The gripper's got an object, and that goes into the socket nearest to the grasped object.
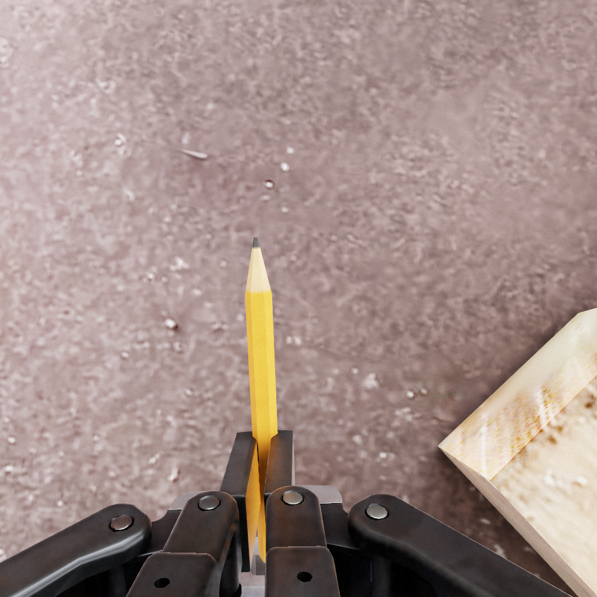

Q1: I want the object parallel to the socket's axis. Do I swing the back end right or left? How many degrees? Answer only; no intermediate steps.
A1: Right, 1 deg
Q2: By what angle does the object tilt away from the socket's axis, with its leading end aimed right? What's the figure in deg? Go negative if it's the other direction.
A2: 1
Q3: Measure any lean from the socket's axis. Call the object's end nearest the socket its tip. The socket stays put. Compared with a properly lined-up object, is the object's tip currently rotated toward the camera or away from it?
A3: The tip is rotated 2° toward the camera.
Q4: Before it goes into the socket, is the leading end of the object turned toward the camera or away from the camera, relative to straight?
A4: toward
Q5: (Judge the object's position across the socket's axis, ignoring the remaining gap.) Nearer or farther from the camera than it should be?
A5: nearer
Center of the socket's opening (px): (261, 564)
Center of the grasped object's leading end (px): (270, 555)
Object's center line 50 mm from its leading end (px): (264, 413)
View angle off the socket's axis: 48 deg
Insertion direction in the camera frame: [0.01, 0.97, 0.24]
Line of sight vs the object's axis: 50 deg
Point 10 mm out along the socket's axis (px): (261, 539)
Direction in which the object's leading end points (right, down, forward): [0.03, 0.98, 0.21]
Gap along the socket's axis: 5.2 mm
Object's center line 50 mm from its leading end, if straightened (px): (267, 415)
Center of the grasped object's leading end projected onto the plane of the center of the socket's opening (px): (271, 568)
